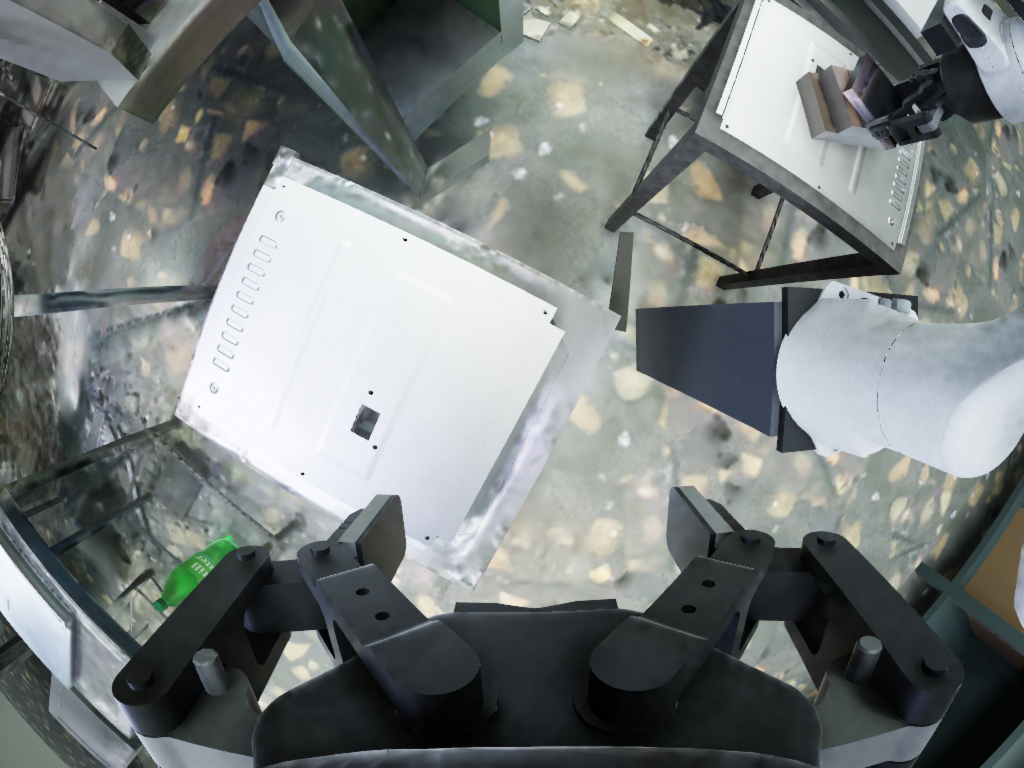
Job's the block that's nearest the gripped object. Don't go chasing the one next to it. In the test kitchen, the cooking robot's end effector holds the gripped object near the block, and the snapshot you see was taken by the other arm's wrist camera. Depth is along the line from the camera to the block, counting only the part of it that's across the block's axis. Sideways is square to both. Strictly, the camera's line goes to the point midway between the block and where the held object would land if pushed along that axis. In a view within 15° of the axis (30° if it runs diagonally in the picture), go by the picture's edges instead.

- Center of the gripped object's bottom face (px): (873, 102)
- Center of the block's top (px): (868, 100)
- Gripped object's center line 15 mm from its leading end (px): (882, 99)
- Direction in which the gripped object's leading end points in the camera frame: [-0.05, -0.19, 0.98]
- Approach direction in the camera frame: [0.02, -0.14, 0.99]
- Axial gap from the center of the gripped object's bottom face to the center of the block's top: 4 mm
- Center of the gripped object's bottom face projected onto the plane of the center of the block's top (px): (871, 103)
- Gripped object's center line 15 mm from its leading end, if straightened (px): (881, 98)
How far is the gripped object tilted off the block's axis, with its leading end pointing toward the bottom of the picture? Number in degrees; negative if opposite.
-5
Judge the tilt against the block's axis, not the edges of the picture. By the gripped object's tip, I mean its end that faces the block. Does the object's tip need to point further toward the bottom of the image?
Yes
